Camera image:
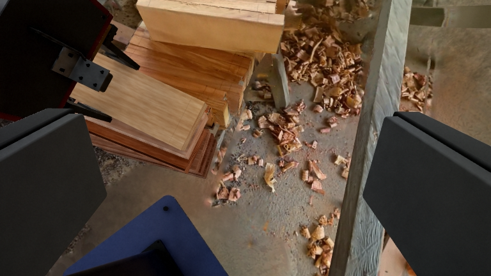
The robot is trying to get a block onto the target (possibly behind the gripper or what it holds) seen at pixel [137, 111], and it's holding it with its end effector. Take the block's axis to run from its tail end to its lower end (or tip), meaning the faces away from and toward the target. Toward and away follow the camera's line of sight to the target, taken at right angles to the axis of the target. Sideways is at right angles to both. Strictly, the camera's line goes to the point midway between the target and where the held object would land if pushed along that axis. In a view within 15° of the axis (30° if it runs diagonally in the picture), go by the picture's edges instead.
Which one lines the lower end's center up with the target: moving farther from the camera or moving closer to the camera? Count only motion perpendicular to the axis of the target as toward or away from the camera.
Closer

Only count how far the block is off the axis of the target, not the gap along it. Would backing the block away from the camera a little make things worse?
Yes

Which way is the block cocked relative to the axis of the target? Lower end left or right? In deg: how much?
Right, 11°

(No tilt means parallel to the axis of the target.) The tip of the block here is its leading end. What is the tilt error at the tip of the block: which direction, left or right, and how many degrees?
Right, 11°

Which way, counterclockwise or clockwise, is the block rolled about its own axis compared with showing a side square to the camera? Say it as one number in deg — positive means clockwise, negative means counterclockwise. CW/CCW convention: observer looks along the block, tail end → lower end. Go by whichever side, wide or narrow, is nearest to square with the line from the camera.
-3

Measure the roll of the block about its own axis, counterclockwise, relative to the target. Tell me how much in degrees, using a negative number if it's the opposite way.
-4

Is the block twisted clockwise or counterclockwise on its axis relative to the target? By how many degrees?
Clockwise, 4°

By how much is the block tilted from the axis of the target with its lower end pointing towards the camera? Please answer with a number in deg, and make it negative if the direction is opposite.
-8
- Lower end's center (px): x=137, y=100
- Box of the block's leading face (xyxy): [69, 52, 207, 150]
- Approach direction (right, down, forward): [-0.02, 0.33, 0.94]
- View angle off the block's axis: 29°
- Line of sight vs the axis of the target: 34°

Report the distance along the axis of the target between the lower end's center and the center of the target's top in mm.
Unclear at this size: probably 0 to 39 mm. A closer look would help.
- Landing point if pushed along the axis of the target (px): x=141, y=104
